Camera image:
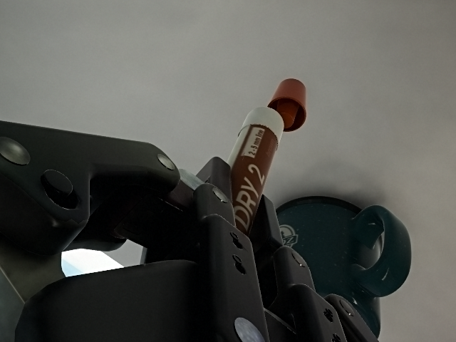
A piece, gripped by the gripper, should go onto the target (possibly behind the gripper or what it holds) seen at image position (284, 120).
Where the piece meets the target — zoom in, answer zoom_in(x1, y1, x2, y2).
zoom_in(240, 80, 340, 180)
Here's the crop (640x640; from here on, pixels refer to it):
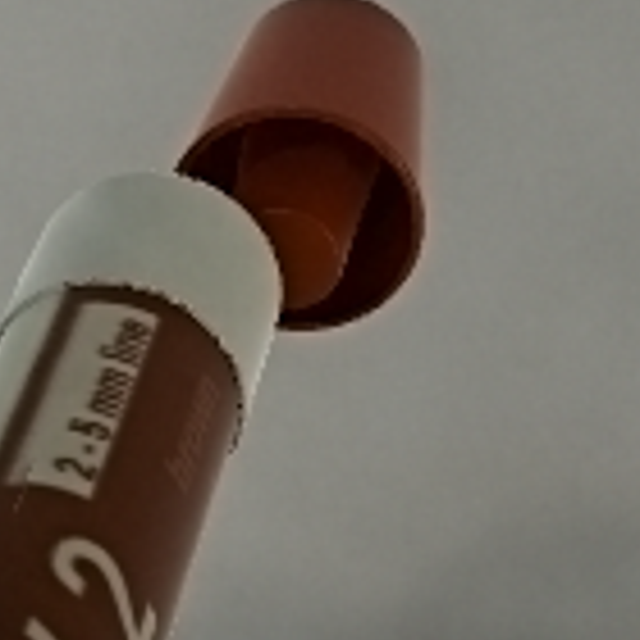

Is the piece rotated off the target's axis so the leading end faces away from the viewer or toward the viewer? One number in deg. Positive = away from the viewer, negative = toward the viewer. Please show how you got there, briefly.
If it were straight, the piece would be seen about 33° from end-on
It's seen about 30° from end-on
Its tail end leans 33 - 30 = 3° toward the viewer, so its leading end points away from the viewer
Final answer: 3

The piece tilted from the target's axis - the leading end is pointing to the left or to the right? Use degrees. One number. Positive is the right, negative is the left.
2
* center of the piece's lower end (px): [159, 277]
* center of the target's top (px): [283, 261]
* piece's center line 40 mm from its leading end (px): [40, 593]
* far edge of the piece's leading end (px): [132, 380]
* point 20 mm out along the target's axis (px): [245, 416]
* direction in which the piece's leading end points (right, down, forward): [0.24, -0.56, 0.79]
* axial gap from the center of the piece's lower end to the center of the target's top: 4.1 mm
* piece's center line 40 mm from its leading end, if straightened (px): [54, 620]
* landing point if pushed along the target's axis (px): [167, 248]
